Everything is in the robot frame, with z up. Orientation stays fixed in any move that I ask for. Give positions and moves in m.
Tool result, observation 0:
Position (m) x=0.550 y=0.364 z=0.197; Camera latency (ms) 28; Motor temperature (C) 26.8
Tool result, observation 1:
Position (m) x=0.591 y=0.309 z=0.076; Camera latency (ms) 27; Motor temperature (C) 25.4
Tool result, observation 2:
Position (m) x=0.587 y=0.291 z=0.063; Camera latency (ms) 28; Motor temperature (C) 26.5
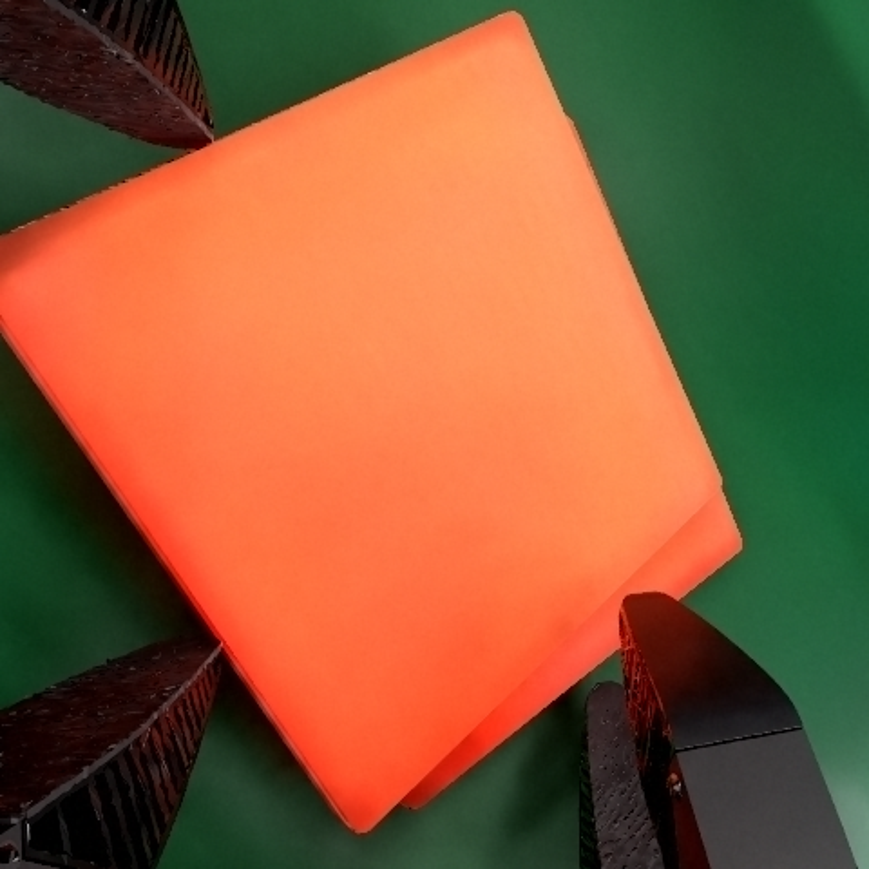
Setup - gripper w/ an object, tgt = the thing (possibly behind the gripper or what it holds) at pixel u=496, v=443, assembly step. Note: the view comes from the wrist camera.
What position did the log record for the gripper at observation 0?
x=0.550 y=0.364 z=0.197

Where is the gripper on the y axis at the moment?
0.291

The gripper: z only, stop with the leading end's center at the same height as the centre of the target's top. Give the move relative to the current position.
x=0.000 y=0.000 z=-0.011
